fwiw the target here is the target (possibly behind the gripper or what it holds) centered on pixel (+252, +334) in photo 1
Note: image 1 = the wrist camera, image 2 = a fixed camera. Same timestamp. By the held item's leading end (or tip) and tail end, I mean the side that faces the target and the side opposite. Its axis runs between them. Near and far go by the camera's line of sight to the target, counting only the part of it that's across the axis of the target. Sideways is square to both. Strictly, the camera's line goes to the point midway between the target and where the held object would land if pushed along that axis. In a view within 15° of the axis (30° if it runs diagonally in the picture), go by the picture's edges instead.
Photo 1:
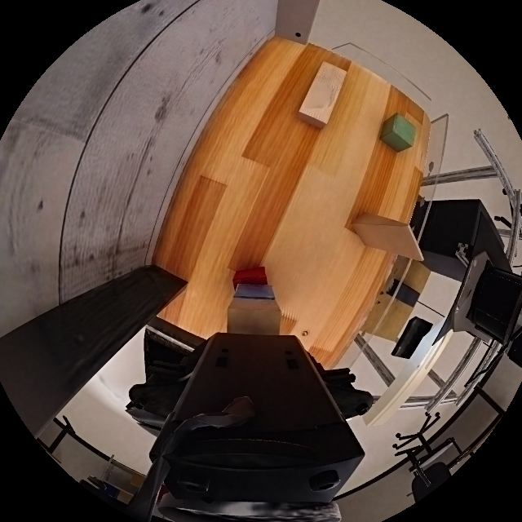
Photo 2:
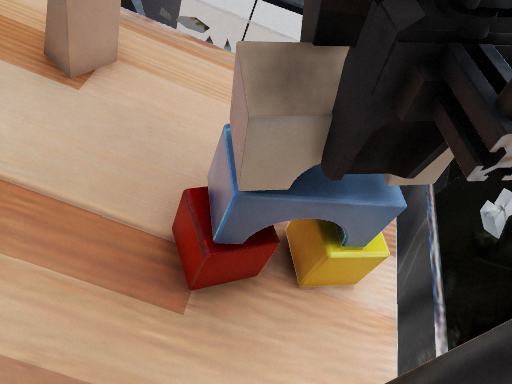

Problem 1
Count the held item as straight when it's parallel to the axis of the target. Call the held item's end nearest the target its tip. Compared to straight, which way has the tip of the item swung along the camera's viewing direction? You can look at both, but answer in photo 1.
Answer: Away from the camera

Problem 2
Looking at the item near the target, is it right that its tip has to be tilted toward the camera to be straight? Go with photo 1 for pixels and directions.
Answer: Yes
